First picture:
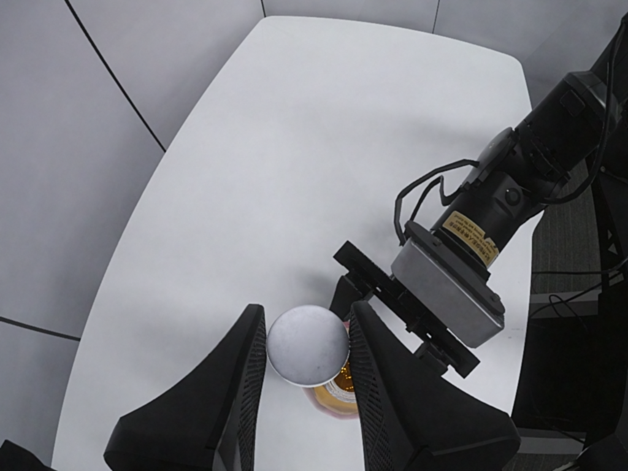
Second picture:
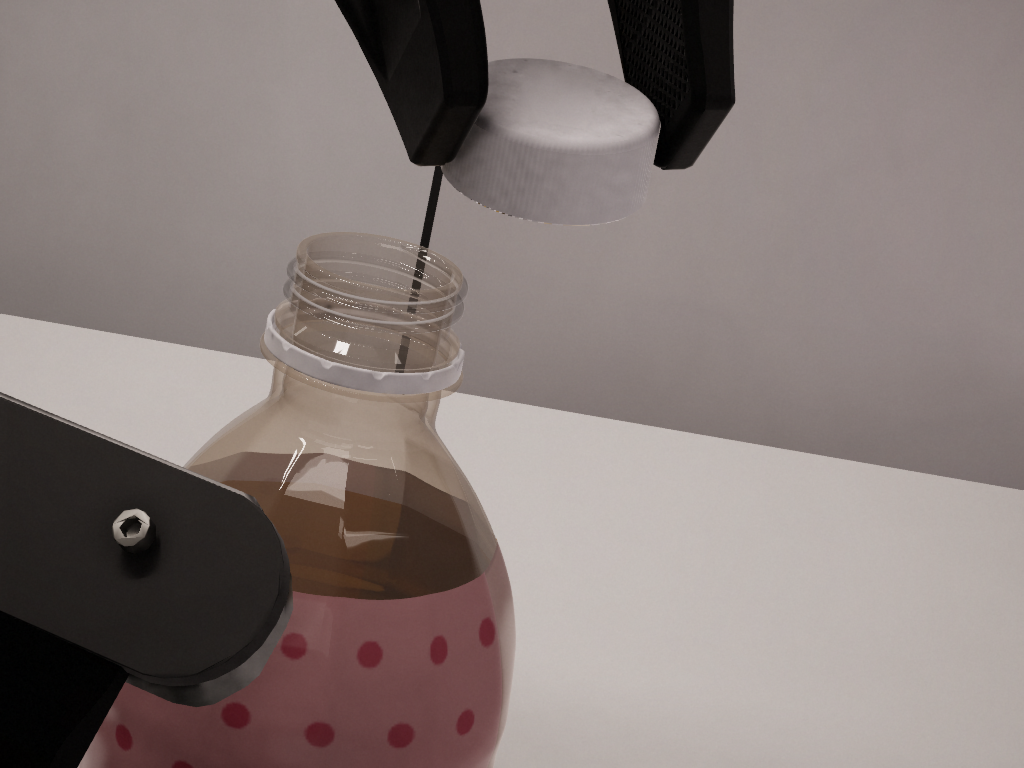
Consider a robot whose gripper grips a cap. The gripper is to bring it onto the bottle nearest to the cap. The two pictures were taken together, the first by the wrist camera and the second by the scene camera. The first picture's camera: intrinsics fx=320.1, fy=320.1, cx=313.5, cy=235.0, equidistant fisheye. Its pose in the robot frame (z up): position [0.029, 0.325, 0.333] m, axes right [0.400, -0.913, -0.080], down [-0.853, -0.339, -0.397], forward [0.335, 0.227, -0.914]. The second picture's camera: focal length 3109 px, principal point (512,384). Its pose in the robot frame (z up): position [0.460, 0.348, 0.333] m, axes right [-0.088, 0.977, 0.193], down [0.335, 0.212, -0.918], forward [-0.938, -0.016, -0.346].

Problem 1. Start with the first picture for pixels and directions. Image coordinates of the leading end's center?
(308,349)
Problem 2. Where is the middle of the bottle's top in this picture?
(353,373)
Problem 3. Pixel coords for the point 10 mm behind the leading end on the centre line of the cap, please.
(307,344)
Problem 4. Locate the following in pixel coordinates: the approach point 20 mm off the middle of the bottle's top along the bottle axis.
(355,374)
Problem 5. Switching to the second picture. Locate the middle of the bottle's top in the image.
(381,260)
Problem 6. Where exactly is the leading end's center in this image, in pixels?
(543,179)
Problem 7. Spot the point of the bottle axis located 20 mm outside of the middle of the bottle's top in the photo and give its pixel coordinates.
(406,131)
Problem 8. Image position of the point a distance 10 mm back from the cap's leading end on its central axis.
(554,116)
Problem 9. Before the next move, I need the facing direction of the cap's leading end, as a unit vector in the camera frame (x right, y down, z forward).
[-0.16, 0.87, 0.47]
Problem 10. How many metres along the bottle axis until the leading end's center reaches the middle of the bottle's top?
0.0180 m
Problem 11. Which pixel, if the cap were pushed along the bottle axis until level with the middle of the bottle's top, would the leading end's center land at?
(519,295)
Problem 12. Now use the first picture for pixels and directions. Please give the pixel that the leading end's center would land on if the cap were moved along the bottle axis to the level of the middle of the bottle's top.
(312,351)
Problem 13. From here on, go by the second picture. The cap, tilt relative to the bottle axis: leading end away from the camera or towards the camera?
away
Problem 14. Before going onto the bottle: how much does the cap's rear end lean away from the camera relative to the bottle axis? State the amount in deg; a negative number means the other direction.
-8
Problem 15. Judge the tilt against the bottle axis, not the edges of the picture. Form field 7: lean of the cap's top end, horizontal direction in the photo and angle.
Left, 2°
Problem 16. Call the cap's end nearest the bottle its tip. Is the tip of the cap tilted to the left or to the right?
The tip is tilted to the right.
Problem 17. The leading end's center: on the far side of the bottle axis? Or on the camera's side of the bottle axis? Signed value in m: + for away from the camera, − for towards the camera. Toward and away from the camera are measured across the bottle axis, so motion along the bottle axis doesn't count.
-0.0030
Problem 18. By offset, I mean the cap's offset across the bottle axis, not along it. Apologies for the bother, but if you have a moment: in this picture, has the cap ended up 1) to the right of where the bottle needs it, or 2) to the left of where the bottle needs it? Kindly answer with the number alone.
1
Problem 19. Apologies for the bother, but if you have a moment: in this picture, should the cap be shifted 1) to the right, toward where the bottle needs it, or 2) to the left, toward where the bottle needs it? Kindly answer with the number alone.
2
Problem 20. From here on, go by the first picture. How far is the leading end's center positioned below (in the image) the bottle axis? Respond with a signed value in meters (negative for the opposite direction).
-0.0103
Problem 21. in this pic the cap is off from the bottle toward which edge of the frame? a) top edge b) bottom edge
a
